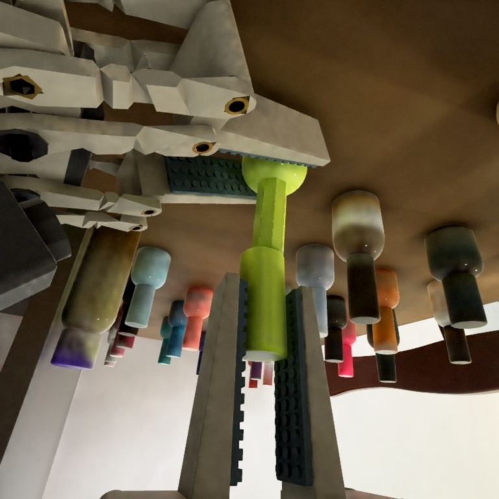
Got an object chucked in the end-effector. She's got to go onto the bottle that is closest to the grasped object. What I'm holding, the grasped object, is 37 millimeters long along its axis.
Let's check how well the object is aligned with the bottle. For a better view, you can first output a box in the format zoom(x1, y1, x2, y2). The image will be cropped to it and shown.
zoom(190, 240, 380, 430)
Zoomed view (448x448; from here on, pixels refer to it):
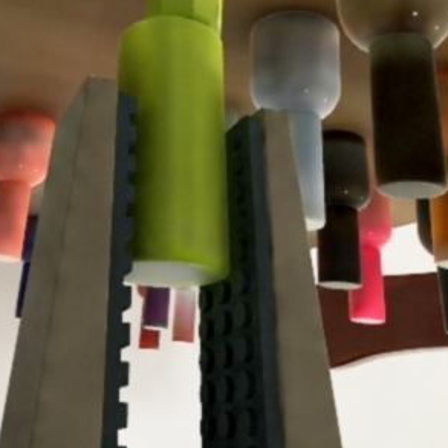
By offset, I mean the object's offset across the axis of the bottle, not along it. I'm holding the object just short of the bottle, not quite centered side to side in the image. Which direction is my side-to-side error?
Leftward.
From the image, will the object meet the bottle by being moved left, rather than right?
No
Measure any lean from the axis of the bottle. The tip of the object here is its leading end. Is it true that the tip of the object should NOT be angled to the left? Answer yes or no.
yes
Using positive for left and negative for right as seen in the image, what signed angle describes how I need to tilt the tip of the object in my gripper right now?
-3°
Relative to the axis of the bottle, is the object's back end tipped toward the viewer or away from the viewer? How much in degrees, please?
3° toward
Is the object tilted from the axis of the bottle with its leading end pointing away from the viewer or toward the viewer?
away
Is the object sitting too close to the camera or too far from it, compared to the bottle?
Too close
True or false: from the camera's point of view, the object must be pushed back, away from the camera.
True
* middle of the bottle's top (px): (182, 30)
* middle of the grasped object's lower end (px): (170, 41)
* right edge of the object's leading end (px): (221, 43)
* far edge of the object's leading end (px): (168, 66)
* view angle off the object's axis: 60°
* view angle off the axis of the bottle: 62°
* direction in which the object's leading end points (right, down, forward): [0.04, -0.85, 0.52]
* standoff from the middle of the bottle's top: 3.1 mm
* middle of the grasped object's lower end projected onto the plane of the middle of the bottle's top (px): (171, 24)
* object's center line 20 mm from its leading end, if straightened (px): (160, 161)
